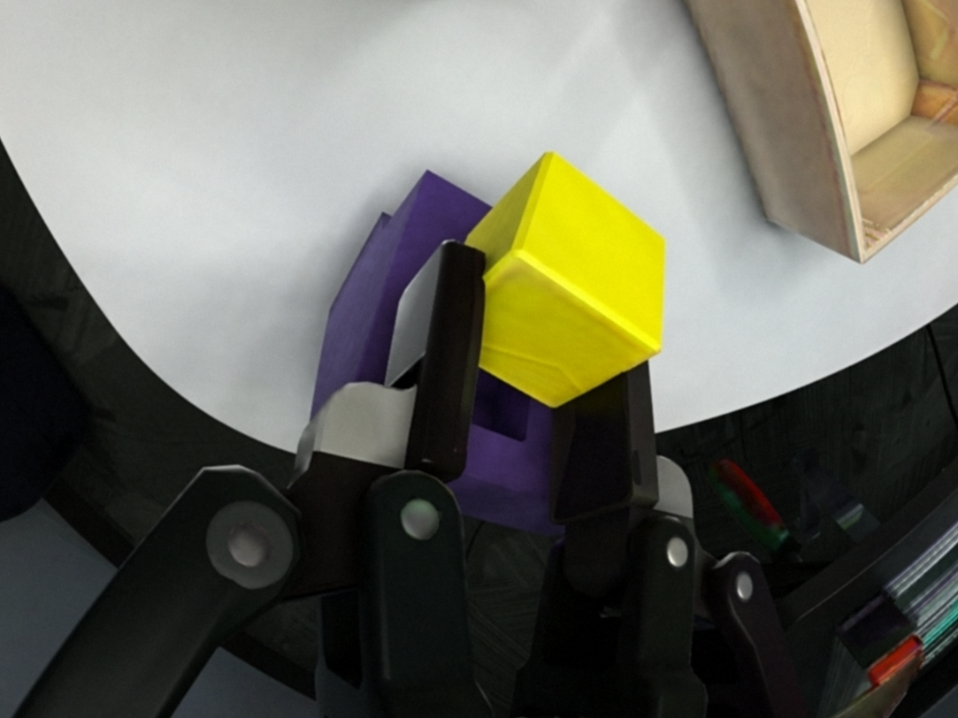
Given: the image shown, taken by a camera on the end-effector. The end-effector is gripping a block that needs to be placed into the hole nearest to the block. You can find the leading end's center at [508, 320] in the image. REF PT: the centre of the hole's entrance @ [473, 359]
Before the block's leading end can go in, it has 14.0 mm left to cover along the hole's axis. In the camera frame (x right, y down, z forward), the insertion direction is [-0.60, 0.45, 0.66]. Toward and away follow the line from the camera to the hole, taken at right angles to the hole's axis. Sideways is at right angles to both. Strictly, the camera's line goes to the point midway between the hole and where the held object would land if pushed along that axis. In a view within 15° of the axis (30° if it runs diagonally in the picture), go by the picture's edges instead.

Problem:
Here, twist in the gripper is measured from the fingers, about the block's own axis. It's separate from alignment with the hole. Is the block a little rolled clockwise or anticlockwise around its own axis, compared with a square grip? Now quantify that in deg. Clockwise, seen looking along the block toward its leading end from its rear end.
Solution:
12° clockwise
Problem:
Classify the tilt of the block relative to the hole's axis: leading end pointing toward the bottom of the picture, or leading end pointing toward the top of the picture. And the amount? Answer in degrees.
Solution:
0°
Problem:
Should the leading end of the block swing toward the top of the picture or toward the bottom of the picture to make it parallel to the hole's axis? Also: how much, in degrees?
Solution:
0°
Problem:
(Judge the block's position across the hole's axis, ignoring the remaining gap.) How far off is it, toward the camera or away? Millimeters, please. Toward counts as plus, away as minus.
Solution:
-2 mm
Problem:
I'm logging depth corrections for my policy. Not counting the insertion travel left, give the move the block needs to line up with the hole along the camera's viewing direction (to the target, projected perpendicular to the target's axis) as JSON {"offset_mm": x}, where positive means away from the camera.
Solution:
{"offset_mm": -2}
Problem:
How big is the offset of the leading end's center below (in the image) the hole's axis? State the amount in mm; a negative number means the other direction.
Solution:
-2
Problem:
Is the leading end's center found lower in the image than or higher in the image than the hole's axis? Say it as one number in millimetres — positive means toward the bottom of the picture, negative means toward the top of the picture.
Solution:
-2
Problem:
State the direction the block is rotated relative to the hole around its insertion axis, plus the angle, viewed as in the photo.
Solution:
clockwise, 7°
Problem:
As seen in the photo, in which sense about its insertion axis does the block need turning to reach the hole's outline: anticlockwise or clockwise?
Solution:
anticlockwise
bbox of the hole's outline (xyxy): [392, 276, 537, 443]
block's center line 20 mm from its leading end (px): [569, 273]
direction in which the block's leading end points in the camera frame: [-0.60, 0.45, 0.66]
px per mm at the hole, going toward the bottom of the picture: 4.5
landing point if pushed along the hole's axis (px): [473, 347]
